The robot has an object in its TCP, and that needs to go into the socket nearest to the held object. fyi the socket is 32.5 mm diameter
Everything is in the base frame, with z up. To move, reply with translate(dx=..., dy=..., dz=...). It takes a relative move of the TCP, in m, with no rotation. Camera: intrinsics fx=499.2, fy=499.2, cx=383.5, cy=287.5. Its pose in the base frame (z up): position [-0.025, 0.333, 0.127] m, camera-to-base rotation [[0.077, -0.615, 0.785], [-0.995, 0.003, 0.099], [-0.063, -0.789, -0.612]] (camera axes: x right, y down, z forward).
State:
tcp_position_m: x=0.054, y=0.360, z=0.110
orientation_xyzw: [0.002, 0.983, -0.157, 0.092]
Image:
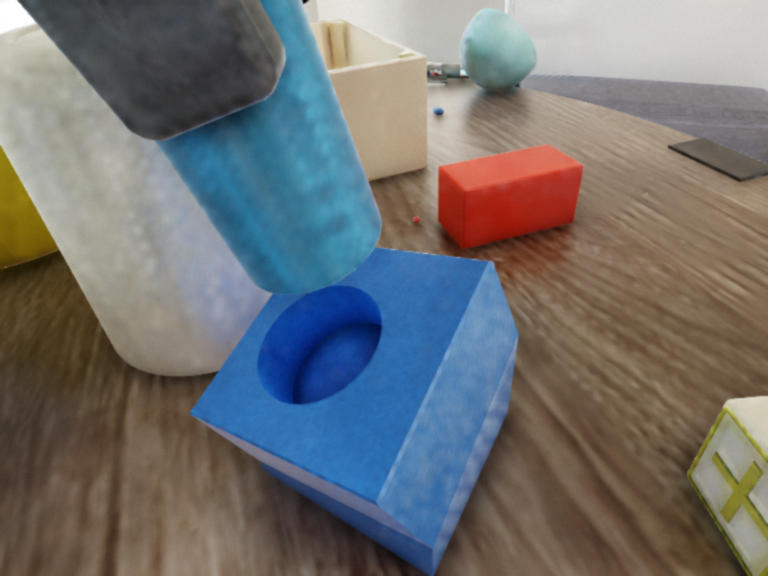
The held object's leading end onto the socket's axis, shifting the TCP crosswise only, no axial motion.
translate(dx=-0.006, dy=0.010, dz=-0.005)

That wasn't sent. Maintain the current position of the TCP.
translate(dx=0.000, dy=0.000, dz=0.000)

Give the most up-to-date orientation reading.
[0.002, 0.983, -0.157, 0.092]
